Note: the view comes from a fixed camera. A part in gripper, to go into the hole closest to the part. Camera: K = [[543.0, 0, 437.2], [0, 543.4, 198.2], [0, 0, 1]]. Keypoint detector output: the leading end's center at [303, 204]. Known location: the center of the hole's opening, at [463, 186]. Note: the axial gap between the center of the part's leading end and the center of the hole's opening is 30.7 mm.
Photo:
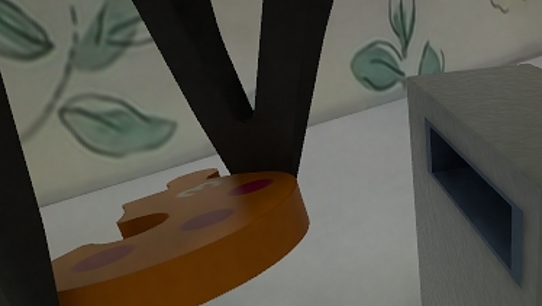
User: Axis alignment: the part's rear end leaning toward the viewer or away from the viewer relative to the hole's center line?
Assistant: away
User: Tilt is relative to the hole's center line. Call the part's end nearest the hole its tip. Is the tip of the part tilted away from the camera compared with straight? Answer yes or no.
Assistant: no
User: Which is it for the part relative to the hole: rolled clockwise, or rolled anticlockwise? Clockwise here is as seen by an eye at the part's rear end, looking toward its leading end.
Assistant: anticlockwise
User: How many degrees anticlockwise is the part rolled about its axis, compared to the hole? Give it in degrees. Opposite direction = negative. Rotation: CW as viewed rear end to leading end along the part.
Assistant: 8
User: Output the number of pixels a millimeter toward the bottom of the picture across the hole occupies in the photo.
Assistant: 5.1
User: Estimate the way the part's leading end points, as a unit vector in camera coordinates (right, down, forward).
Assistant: [0.96, -0.26, 0.12]
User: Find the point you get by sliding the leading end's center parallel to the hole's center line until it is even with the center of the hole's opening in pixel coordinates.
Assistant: [462, 178]
